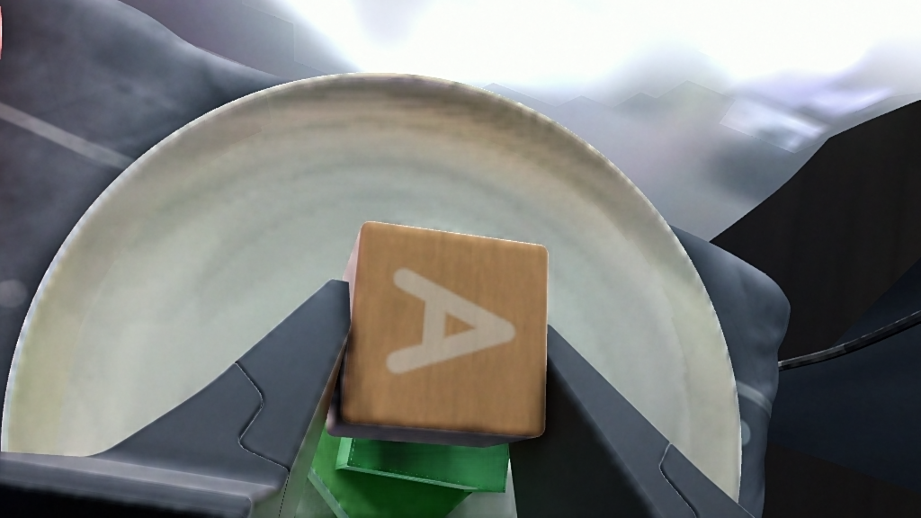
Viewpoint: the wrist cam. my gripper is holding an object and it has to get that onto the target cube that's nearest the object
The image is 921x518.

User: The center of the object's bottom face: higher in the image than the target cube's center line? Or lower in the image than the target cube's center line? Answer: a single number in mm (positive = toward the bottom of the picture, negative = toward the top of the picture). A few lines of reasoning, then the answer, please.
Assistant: Leading end at [415, 359], target cube at [440, 397]
Gap along the axis ≈ 11.1 mm
Pushed straight on, it lands at [404, 369]
Its miss has a component of 27.4 px toward the top of the picture
Scale that way ≈ 5.18 px/mm
Offset = 27.4 / 5.18 = 5.3 mm
Final answer: -5.3

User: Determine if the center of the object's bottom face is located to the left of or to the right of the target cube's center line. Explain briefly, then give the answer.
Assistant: Leading end at [415, 359], target cube at [440, 397]
Gap along the axis ≈ 11.1 mm
Pushed straight on, it lands at [404, 369]
Its miss has a component of 36.8 px to the left
Scale that way ≈ 5.06 px/mm
Offset = 36.8 / 5.06 = 7.3 mm
Final answer: Left

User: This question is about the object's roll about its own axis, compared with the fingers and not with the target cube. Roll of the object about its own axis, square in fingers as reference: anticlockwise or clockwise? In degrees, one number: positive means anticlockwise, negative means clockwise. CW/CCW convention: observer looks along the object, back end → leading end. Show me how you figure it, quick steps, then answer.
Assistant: Across its leading end, its midline runs from [333, 351] to [492, 367]
Square in the fingers, that would run from [334, 344] to [492, 374]
So it's rolled about 5° anticlockwise
Final answer: +5

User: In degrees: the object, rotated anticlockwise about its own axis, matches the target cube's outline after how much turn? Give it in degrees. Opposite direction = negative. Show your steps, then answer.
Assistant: Across its leading end, its midline runs from [333, 351] to [492, 367]
Matched to the target cube, that would run from [335, 343] to [492, 375]
So it's rolled about 6° anticlockwise
Final answer: -6

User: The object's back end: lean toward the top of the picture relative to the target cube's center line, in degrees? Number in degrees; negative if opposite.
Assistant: 0

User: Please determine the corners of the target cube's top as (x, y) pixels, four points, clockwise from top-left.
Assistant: [377, 304], [525, 336], [505, 493], [345, 466]

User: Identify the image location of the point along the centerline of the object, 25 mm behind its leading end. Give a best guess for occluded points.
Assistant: [447, 331]

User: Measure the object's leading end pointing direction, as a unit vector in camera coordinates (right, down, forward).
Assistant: [-0.25, 0.29, 0.92]

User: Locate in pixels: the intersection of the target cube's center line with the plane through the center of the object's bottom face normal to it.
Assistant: [454, 390]
